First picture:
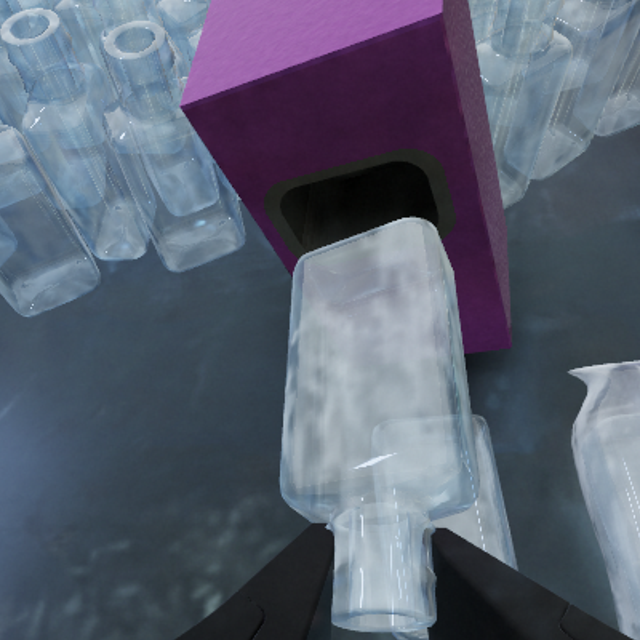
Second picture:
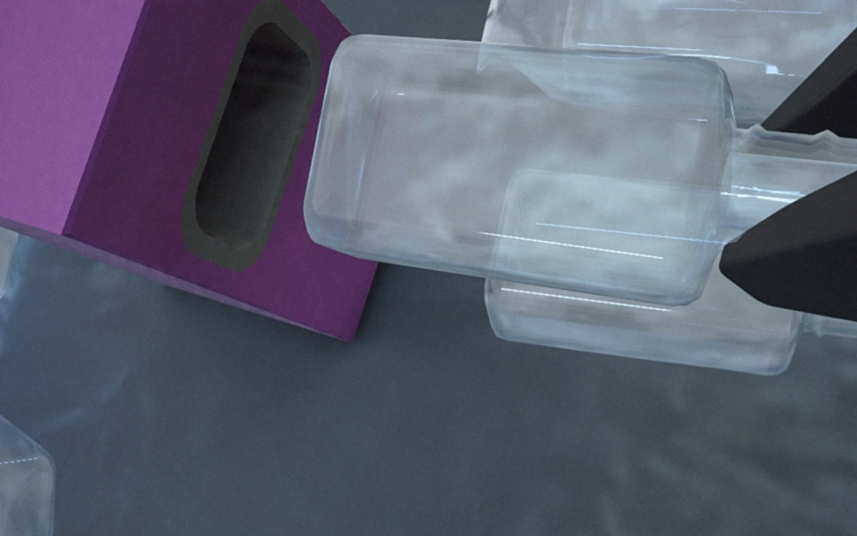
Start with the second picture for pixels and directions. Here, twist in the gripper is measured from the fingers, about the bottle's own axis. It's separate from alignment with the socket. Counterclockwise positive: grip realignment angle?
-27°
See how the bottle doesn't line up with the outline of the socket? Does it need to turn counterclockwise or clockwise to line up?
clockwise
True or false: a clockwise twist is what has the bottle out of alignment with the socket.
False
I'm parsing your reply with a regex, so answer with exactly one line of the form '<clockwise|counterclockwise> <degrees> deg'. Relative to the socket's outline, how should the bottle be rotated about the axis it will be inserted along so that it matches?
clockwise 4 deg
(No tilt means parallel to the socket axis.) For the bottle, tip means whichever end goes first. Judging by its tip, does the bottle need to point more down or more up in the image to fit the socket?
up
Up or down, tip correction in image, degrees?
Up 6°
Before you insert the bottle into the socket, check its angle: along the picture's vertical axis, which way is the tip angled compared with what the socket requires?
Down
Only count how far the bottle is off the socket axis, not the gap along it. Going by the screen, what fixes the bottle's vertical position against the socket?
Bring it lower
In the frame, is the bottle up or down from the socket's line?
It's up from the line in the frame.
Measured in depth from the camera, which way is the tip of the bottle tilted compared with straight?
Away from the camera
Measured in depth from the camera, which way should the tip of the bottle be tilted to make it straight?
Toward the camera
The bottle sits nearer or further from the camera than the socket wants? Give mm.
Further, 4.2 mm.
